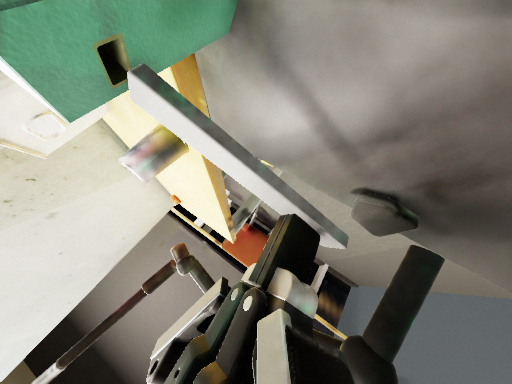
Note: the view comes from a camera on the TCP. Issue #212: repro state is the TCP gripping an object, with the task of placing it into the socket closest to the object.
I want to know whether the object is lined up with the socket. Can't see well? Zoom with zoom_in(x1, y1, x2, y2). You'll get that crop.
zoom_in(20, 0, 270, 250)
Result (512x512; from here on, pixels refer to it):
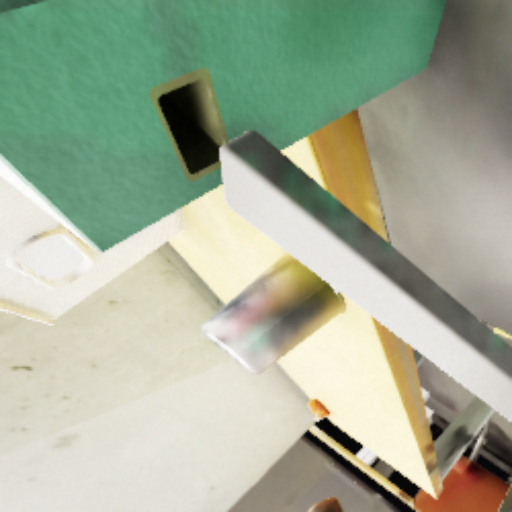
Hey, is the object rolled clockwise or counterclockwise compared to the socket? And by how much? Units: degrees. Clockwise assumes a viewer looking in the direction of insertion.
6° clockwise
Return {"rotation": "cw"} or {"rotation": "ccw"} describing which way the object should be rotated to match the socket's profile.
{"rotation": "ccw"}
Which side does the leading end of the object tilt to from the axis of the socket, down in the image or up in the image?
down
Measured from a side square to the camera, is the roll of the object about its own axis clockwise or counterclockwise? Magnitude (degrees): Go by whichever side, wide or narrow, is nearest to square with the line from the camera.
32° clockwise
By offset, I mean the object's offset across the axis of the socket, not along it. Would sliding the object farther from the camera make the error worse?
No
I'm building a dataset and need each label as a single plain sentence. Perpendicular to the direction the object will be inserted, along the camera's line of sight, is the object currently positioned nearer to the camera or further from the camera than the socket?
It is positioned nearer to the camera.
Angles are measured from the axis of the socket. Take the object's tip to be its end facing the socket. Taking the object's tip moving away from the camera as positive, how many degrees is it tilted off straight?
-3°
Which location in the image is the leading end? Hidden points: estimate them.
(233, 166)
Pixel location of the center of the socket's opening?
(197, 130)
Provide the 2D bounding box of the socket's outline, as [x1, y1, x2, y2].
[155, 76, 228, 176]
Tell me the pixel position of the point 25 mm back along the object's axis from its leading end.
(348, 258)
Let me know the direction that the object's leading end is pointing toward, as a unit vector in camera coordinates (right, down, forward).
[-0.76, -0.59, -0.28]
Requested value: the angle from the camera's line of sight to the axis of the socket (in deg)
55
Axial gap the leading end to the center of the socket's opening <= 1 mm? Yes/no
no
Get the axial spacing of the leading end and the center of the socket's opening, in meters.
0.009
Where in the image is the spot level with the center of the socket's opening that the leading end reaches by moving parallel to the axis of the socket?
(191, 126)
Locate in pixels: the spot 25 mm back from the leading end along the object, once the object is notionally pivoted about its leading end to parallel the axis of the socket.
(340, 265)
